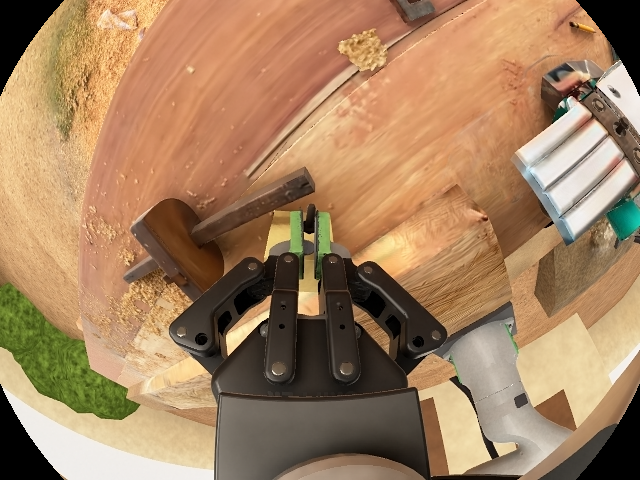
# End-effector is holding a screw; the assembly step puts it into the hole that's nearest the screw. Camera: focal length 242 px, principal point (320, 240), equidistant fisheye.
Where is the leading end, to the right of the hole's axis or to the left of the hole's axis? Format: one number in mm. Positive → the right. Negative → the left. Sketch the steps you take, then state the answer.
Leading end at (309, 230), hole at (303, 247)
Gap along the axis ≈ 19.7 mm
Pushed straight in, it lands at (306, 251)
Its miss has a component of 3.6 px to the right
Scale that way ≈ 1.34 px/mm
Offset = 3.6 / 1.34 = 2.7 mm
Final answer: 2.7

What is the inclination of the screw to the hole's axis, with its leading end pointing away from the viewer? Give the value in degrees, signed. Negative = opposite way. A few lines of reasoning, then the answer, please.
Leading end at (309, 230)
20 mm back along its center line: (311, 208)
If it were straight, that would be at (311, 205)
The difference has a component of 2.7 px toward the viewer
At about 0.81 px/mm, that's 2.7 / 0.81 = 3.3 mm
Its back end leans asin(3.3 / 20) = 9° that way, so its leading end points away from the viewer
Final answer: 9
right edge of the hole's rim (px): (314, 248)
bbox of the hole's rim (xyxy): [292, 240, 314, 254]
